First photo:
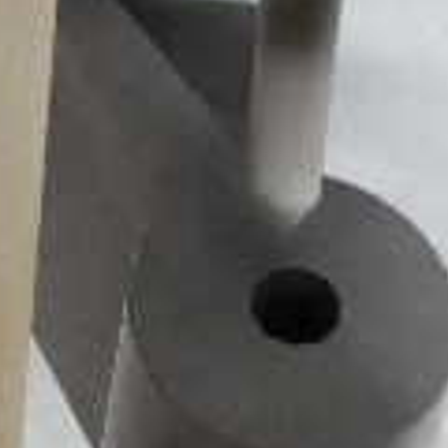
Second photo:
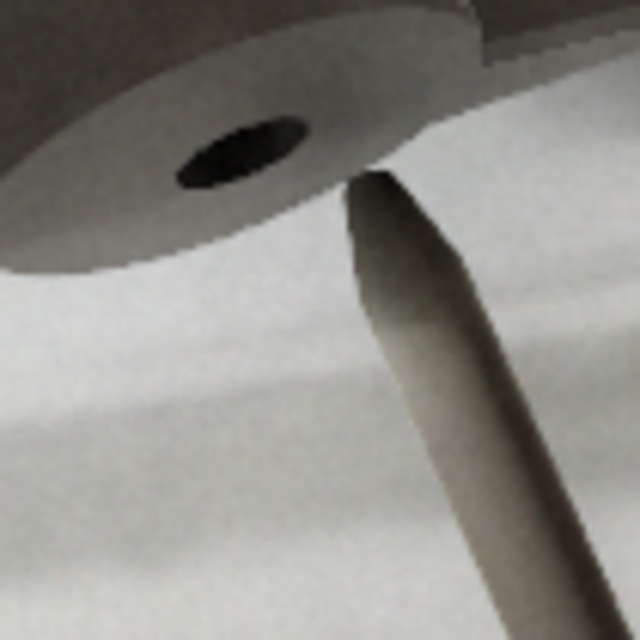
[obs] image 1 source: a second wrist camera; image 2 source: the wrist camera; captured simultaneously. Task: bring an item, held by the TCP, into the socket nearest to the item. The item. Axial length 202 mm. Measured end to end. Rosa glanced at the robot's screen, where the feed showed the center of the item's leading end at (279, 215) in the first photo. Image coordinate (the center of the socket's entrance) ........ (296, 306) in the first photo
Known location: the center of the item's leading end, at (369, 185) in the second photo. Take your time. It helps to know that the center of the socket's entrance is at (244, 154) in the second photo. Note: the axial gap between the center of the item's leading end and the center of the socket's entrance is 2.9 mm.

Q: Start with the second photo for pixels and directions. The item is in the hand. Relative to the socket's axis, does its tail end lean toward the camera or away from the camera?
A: Toward

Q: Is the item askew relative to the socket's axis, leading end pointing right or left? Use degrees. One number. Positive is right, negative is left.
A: 4

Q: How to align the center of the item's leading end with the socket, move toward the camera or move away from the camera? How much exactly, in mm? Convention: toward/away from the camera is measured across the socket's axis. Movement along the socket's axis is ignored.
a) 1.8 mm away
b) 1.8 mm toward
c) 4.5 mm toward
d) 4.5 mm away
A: c
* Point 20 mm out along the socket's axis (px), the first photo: (331, 148)
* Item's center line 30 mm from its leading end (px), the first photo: (298, 54)
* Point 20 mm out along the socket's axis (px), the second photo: (429, 498)
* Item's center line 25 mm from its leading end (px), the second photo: (544, 584)
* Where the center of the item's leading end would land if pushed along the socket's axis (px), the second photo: (344, 138)
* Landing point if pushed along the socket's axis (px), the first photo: (275, 236)

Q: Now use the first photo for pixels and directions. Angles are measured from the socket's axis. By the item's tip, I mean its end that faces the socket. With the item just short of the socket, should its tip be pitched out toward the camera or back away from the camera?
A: Out toward the camera
